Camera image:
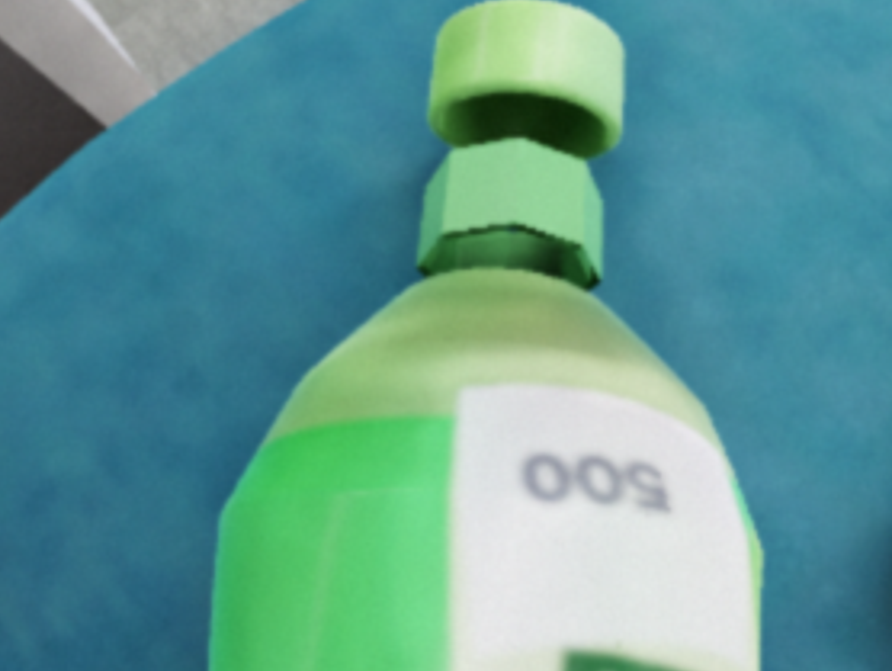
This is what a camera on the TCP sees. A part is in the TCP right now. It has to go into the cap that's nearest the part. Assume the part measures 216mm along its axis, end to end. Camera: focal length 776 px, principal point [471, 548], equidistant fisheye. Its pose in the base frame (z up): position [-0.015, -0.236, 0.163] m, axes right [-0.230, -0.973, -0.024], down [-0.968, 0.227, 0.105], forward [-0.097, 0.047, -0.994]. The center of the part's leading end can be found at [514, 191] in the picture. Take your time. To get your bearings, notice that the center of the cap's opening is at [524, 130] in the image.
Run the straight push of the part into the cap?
Not yet. Tilt the part's tail end 15° to the far side, pivoting on its leading end. Move the part 5.7 mm to the far side. Then push it straight in.
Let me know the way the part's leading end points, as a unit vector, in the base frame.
[0.92, -0.29, -0.27]
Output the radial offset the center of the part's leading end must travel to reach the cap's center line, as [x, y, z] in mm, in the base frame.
[-0.2, -0.6, -5.7]
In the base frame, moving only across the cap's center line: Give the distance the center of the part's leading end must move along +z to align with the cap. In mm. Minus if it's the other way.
-5.7
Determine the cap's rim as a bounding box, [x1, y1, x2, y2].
[438, 91, 610, 163]
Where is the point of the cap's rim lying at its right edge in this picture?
[610, 140]
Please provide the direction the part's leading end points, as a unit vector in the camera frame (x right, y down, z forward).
[0.08, -0.98, 0.16]
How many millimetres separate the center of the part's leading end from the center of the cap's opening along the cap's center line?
13.1 mm
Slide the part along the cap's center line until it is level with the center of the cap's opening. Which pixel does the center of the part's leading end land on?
[521, 114]
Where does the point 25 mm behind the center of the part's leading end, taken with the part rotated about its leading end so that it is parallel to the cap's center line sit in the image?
[499, 355]
